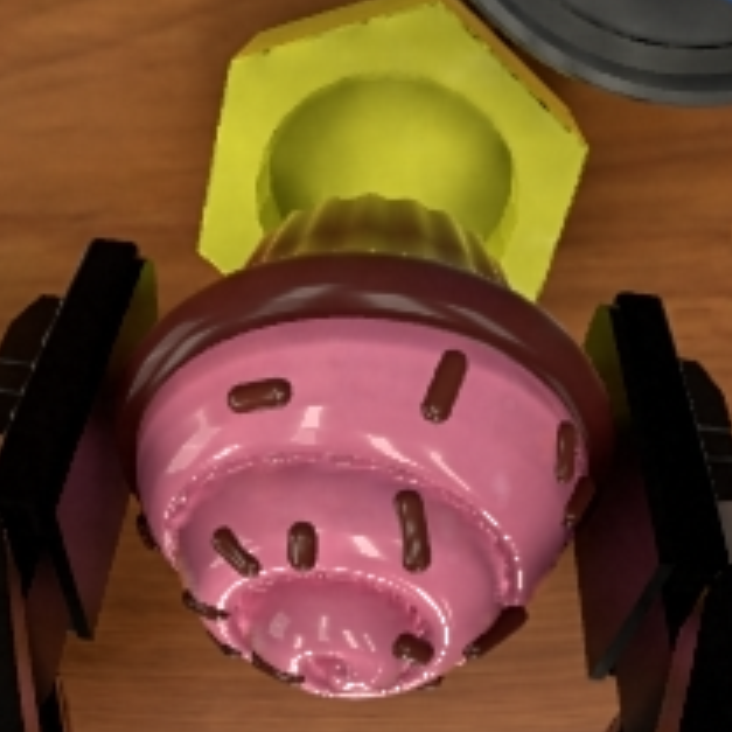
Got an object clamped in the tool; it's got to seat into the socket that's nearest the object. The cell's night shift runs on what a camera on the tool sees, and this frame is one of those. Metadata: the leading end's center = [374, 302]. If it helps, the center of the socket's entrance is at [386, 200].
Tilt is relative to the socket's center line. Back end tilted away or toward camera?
away

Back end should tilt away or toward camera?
toward

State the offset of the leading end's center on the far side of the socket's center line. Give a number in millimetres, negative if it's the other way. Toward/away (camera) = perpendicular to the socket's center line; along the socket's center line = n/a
2.2

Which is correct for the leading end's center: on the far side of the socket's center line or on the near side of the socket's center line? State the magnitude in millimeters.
Far side, 2.2 mm

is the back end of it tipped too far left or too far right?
right

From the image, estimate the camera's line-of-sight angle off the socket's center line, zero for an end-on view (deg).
21°

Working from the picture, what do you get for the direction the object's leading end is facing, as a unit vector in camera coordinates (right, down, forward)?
[0.03, -0.66, 0.75]

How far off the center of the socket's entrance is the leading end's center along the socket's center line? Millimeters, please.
29.8 mm

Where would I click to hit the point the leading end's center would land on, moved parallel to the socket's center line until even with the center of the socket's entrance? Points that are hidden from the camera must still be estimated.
[385, 214]
